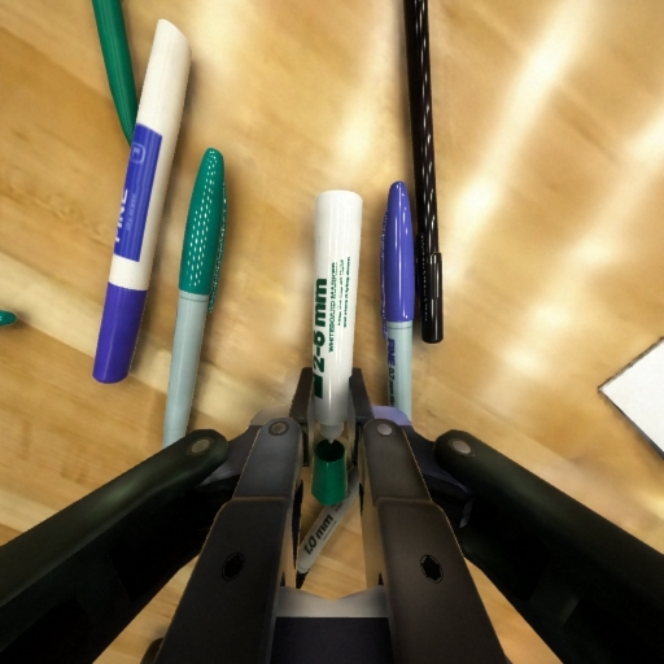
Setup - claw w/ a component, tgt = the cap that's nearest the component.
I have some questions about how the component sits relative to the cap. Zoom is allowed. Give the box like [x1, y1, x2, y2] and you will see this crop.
[260, 350, 390, 480]
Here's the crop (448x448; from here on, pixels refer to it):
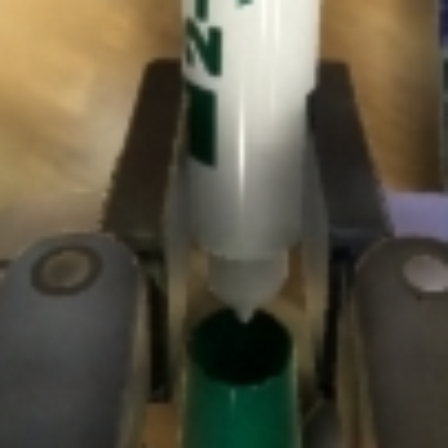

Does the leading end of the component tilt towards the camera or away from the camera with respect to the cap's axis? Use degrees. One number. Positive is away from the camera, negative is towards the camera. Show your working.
If it were straight, the component would be seen about 49° from end-on
It's seen about 49° from end-on
Its rear end leans 49 - 49 = 0°
Final answer: 0
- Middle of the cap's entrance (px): (240, 344)
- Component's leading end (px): (244, 319)
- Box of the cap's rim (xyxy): [191, 308, 289, 385]
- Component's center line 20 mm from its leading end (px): (248, 194)
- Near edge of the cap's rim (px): (239, 385)
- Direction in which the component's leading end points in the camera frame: [-0.03, 0.97, 0.23]
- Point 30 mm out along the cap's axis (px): (245, 151)
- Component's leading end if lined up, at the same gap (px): (241, 328)
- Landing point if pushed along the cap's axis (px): (244, 335)
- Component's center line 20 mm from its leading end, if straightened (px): (247, 193)
